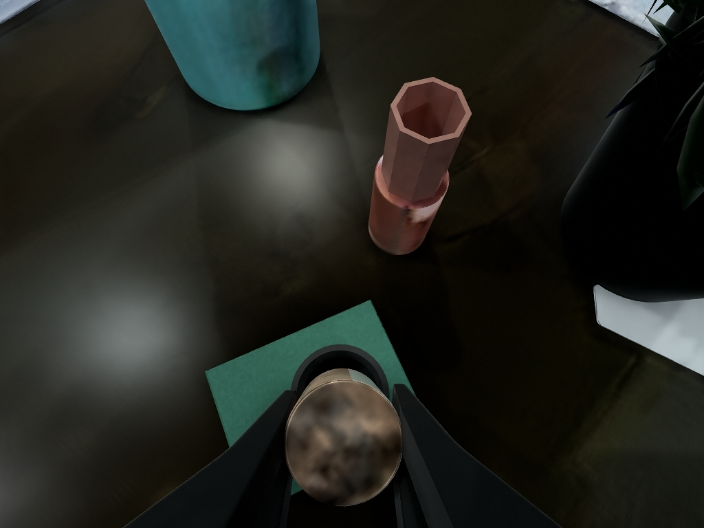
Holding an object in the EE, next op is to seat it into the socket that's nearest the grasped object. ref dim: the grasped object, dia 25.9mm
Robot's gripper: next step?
Tilt the object's tail end 8° up in the image, pivoting on its leading end. Move the object 1 mm left and 5 mm up in the image. Then slide it straight in.
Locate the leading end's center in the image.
(341, 412)
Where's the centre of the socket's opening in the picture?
(339, 394)
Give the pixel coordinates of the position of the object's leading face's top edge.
(342, 368)
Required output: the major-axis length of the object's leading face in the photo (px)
91 px
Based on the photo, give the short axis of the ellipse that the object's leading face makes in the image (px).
86 px
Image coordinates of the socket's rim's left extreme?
(296, 394)
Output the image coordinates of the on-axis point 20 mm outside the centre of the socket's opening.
(338, 393)
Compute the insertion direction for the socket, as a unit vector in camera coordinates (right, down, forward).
[-0.01, 0.32, 0.95]
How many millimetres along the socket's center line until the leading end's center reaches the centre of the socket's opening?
Hard to tell from nearly end-on: roughly 0 to 12 mm. A side view would settle it.
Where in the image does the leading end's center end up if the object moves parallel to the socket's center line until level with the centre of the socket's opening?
(342, 412)
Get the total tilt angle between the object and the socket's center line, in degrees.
8°
